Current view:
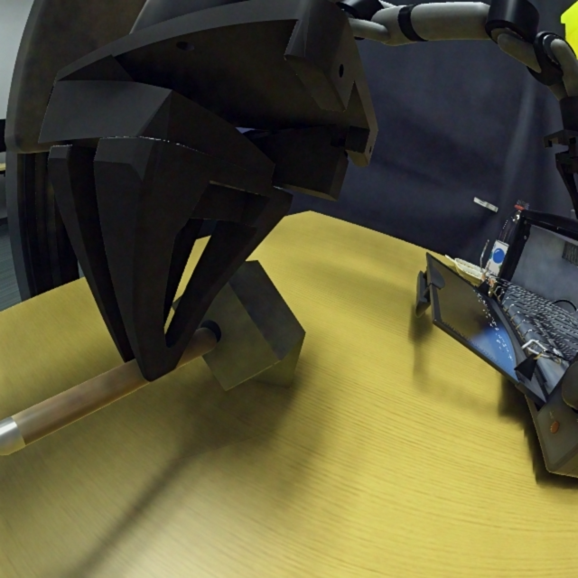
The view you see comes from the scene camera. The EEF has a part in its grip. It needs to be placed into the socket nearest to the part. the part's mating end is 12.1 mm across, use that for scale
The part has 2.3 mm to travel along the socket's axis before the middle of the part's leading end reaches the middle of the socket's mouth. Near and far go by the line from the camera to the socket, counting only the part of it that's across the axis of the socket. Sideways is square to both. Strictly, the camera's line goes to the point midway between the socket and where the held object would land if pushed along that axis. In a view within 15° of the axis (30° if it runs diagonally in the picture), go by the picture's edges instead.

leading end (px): (208, 338)
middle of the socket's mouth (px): (210, 332)
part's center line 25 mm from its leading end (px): (176, 354)
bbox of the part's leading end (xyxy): [198, 326, 218, 349]
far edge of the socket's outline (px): (201, 336)
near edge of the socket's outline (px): (219, 327)
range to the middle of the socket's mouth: 14.6 cm
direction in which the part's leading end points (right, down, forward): [0.31, -0.13, 0.94]
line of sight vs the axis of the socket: 36 degrees
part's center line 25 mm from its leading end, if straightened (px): (177, 353)
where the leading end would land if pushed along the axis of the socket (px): (210, 336)
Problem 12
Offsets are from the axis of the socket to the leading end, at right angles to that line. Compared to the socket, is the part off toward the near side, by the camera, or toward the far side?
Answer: Toward the far side, 1 mm.
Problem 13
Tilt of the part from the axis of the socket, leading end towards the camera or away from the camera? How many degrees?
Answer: 1 degree towards
